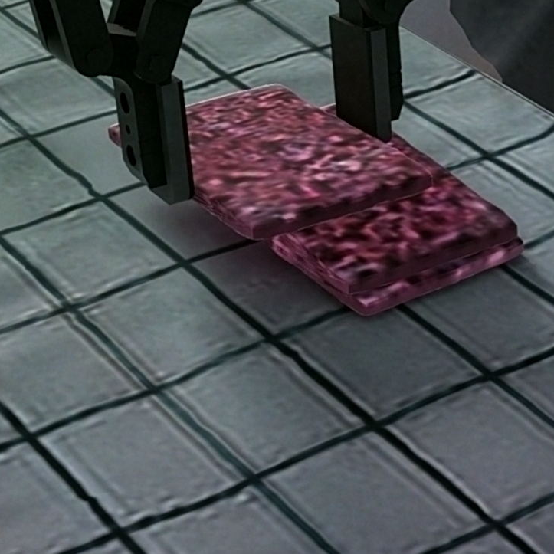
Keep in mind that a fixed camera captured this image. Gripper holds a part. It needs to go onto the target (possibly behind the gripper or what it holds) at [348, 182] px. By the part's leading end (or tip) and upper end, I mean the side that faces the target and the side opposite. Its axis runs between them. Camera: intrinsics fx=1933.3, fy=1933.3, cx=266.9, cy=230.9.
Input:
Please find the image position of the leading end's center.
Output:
[265, 163]
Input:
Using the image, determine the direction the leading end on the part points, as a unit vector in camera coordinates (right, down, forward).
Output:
[0.09, 0.91, 0.42]
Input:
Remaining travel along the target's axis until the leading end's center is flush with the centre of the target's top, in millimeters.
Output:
8 mm
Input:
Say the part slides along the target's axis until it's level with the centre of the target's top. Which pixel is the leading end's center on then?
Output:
[265, 185]
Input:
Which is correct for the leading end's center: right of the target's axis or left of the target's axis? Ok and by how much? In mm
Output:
Left, 25 mm
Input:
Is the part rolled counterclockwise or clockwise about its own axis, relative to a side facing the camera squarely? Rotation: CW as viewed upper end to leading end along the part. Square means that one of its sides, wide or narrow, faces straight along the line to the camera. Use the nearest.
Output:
Counterclockwise
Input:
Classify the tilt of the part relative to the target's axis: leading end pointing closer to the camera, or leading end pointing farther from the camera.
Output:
Closer
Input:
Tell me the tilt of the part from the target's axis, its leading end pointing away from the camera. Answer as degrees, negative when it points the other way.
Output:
-6.7
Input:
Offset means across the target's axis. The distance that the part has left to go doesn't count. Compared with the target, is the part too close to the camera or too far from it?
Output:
Too close
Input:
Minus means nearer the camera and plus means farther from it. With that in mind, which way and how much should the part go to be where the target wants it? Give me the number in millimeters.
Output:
+2 mm
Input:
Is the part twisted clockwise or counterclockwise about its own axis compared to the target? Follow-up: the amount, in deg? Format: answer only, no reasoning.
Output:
Clockwise, 1.6 deg
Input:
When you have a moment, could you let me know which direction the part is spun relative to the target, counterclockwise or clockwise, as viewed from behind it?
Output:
Clockwise
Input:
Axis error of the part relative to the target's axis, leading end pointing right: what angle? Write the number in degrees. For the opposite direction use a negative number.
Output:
4.3
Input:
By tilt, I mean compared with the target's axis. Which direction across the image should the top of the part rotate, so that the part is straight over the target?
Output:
Right
